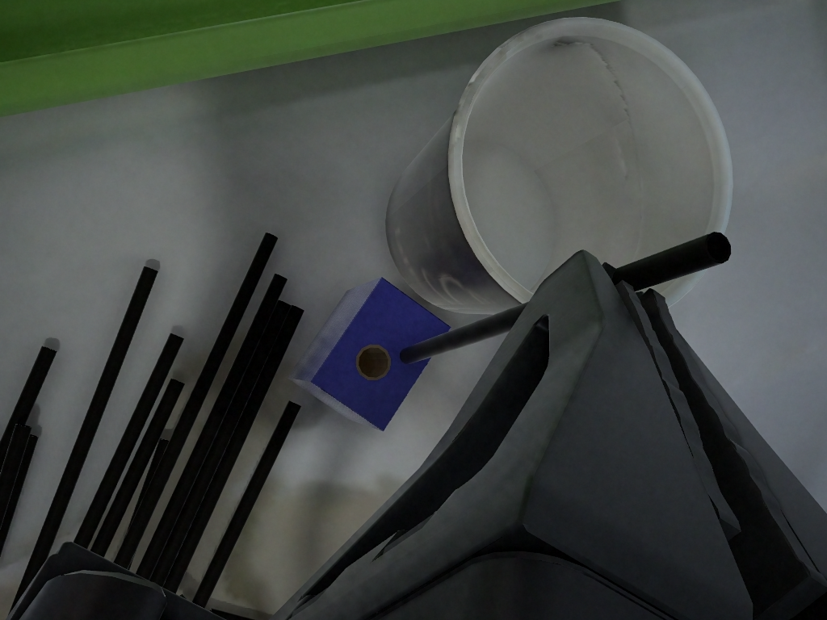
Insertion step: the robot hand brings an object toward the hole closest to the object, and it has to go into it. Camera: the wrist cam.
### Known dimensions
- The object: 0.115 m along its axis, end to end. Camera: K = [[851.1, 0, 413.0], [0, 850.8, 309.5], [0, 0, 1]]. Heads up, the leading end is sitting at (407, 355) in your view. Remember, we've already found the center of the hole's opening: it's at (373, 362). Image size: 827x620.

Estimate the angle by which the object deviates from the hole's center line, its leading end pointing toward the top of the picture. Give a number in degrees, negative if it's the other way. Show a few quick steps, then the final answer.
Leading end at (407, 355)
50 mm back along its center line: (495, 325)
If it were straight, that would be at (474, 355)
The difference has a component of 30.2 px toward the top of the picture
At about 5.04 px/mm, that's 30.2 / 5.04 = 6.0 mm
Its back end leans asin(6.0 / 50) = 7° that way, so its leading end points toward the bottom of the picture
Final answer: -7
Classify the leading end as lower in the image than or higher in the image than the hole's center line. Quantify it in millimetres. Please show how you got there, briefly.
Leading end at (407, 355), hole at (373, 362)
Gap along the axis ≈ 2.4 mm
Pushed straight in, it lands at (404, 356)
Its miss has a component of 6.4 px toward the top of the picture
Scale that way ≈ 3.93 px/mm
Offset = 6.4 / 3.93 = 1.6 mm
Final answer: Higher, 1.6 mm
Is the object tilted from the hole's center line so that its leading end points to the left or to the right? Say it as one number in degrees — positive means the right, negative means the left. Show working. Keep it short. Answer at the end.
Leading end at (407, 355)
50 mm back along its center line: (495, 325)
If it were straight, that would be at (474, 355)
The difference has a component of 22.0 px to the right
At about 4.74 px/mm, that's 22.0 / 4.74 = 4.6 mm
Its back end leans asin(4.6 / 50) = 5° that way, so its leading end points to the left
Final answer: -5
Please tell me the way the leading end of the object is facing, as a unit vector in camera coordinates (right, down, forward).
[-0.36, 0.17, 0.92]
